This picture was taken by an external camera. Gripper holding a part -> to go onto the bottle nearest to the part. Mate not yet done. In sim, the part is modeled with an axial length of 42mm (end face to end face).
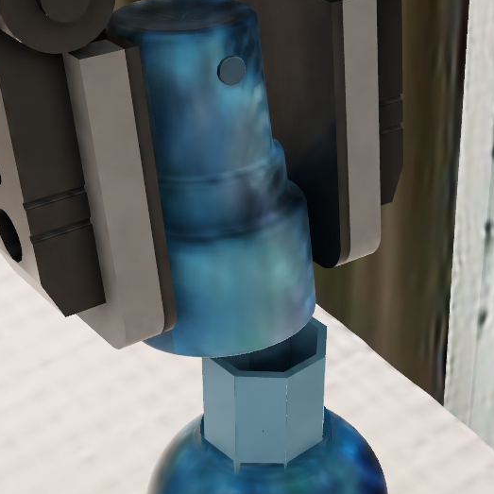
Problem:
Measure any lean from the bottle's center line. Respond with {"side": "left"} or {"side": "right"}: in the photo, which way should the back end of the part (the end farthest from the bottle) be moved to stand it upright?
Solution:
{"side": "right"}

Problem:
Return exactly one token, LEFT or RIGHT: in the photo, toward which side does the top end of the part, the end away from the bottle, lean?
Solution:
LEFT

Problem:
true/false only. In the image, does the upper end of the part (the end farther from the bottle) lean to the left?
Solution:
true

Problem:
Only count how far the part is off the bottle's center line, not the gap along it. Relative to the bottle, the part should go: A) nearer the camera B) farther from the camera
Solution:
B

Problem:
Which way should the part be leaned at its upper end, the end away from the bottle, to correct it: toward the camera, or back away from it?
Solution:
Toward the camera

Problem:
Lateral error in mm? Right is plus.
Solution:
-5.7 mm

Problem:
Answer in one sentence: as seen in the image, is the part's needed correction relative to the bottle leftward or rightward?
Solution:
Its needed correction is rightward.

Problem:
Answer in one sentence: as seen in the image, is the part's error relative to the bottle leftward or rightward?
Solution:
Its error is leftward.
